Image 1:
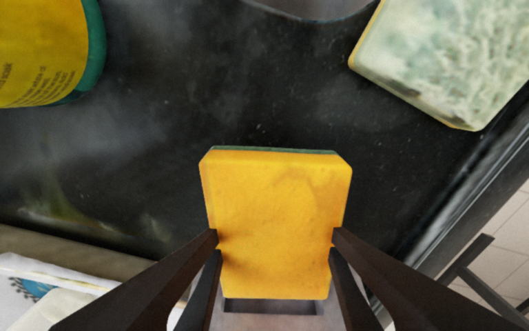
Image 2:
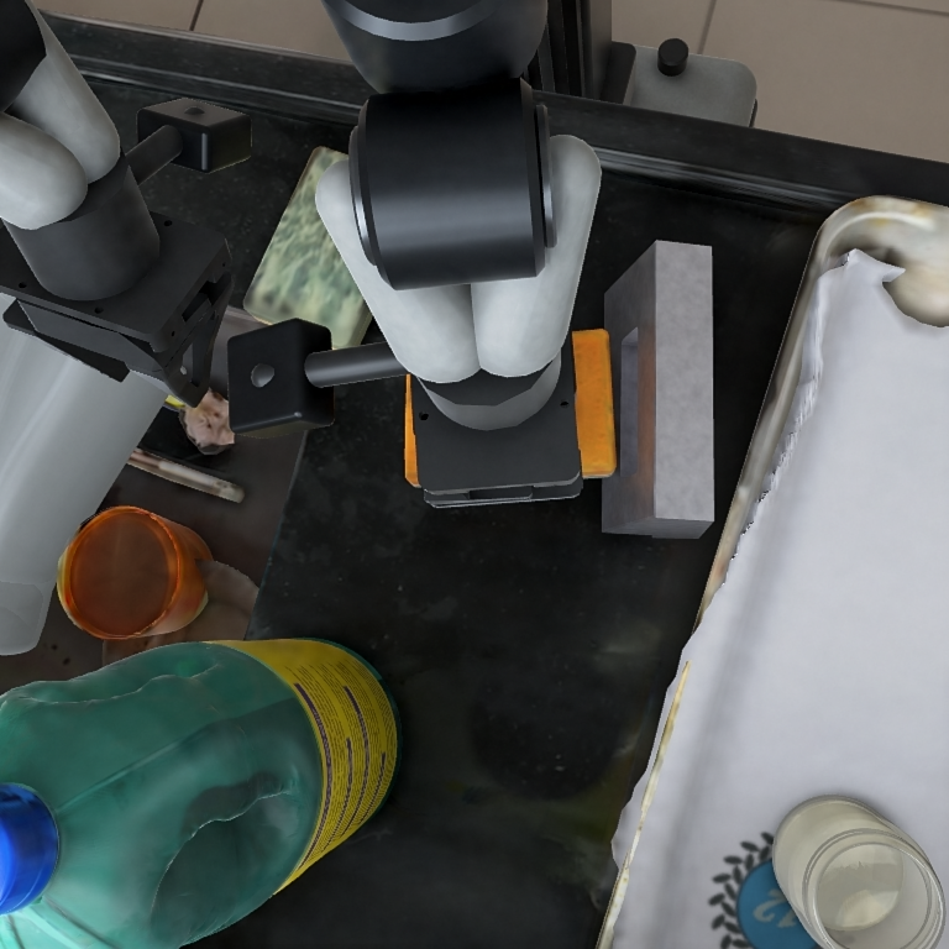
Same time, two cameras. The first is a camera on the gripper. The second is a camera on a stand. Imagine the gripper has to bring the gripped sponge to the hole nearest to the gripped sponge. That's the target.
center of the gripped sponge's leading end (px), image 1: (274, 284)
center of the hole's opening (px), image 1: (272, 293)
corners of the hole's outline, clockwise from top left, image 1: (225, 273), (317, 277), (324, 316), (219, 312)
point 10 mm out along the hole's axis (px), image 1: (273, 289)
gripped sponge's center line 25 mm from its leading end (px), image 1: (274, 261)
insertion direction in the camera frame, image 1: [-0.06, 0.75, 0.66]
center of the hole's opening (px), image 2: (629, 403)
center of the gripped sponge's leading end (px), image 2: (612, 403)
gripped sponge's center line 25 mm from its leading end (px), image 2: (562, 405)
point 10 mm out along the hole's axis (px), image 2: (610, 402)
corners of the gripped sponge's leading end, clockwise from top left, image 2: (608, 329), (618, 468), (615, 475), (606, 341)
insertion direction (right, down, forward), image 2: [0.98, 0.06, 0.19]
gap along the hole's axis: 7 mm
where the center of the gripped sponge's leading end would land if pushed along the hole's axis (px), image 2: (626, 404)
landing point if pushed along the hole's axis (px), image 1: (273, 287)

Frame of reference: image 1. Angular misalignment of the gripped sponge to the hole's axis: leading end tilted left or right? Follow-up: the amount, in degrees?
4.1° right

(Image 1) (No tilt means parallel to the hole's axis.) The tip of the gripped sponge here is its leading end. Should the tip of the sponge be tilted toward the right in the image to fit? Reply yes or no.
no

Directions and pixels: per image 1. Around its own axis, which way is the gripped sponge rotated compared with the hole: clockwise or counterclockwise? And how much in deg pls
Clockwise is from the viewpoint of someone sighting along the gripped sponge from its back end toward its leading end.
0.6° clockwise

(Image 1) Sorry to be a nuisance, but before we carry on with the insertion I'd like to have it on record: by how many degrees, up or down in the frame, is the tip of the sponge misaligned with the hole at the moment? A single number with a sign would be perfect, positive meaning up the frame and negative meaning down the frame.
-16.0°

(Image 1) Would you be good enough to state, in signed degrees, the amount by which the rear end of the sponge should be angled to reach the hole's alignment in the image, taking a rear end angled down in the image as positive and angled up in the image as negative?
+16.0°

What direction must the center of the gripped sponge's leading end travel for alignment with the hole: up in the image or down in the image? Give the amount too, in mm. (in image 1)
4 mm down
